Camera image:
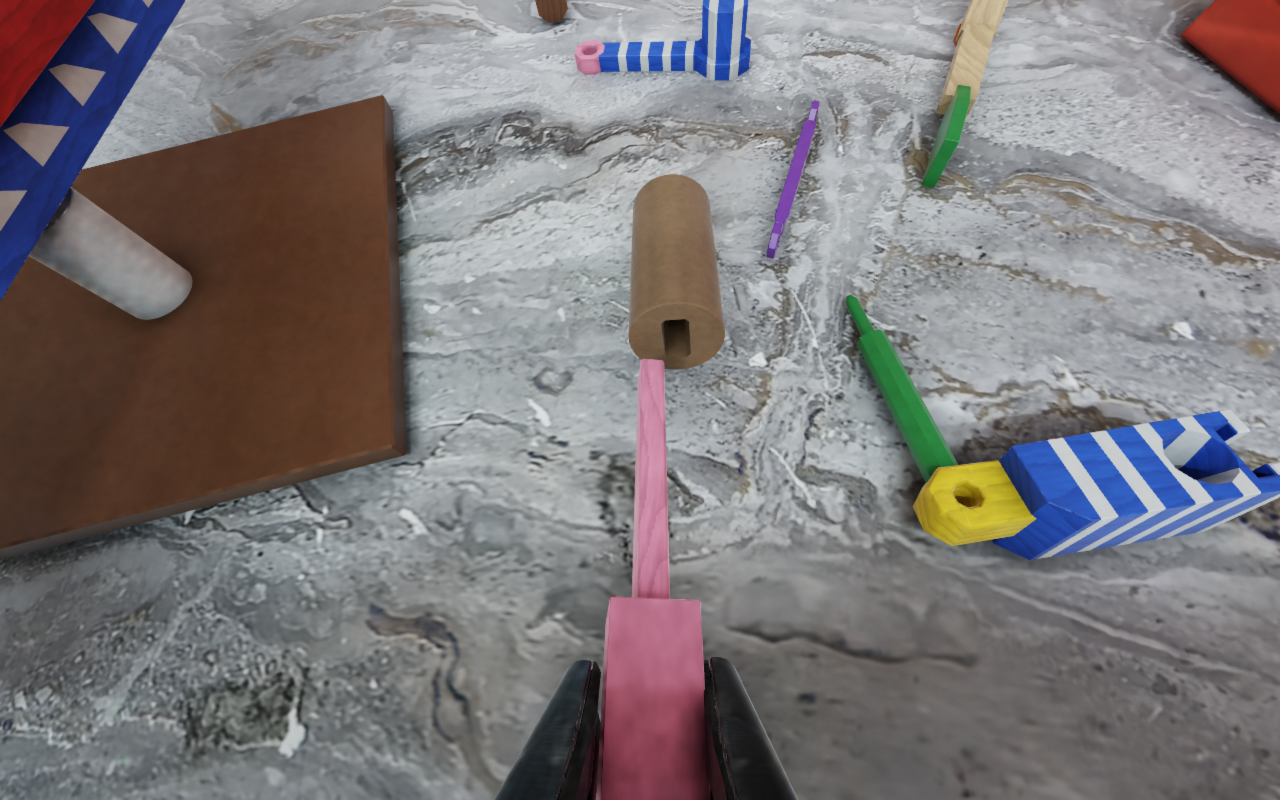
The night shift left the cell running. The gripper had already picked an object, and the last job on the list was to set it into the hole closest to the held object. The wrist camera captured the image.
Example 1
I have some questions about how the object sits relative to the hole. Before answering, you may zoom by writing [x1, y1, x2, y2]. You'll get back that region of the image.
[530, 270, 820, 560]
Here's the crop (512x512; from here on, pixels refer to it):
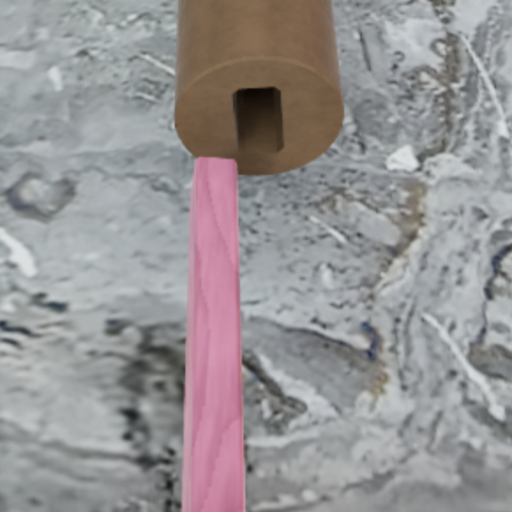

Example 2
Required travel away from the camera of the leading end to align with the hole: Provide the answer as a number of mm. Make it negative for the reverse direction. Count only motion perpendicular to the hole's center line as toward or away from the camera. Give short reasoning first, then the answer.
Leading end at (213, 175), hole at (258, 122)
Gap along the axis ≈ 8.6 mm
Pushed straight in, it lands at (213, 132)
Its miss has a component of 8.9 px further from the camera
Scale that way ≈ 4.52 px/mm
Offset = 8.9 / 4.52 = 2.0 mm
Answer: -2.0

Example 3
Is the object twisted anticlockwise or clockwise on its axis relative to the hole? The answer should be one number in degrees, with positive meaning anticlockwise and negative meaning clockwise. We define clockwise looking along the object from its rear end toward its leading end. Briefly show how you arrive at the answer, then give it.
Across its leading end, its midline runs from (192, 174) to (233, 177)
Matched to the hole, that would run from (192, 176) to (233, 174)
So it's rolled about 12° clockwise
Answer: -12

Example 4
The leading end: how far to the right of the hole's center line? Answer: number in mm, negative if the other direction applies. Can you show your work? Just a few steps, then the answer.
Leading end at (213, 175), hole at (258, 122)
Gap along the axis ≈ 8.6 mm
Pushed straight in, it lands at (213, 132)
Its miss has a component of 45.9 px to the left
Scale that way ≈ 6.59 px/mm
Offset = 45.9 / 6.59 = 7.0 mm
Answer: -7.0

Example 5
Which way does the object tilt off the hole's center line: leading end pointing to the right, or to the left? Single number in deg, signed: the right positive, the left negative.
0

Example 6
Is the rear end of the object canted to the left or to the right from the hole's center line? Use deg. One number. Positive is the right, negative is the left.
0

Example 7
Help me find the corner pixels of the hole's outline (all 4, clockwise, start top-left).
(231, 89), (281, 86), (284, 152), (238, 155)

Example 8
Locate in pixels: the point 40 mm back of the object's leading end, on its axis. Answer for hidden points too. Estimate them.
(212, 429)

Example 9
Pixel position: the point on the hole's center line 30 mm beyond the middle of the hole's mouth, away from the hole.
(265, 289)

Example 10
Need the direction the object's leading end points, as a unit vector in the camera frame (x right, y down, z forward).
[0.02, -0.80, 0.59]

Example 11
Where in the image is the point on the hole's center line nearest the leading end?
(260, 165)
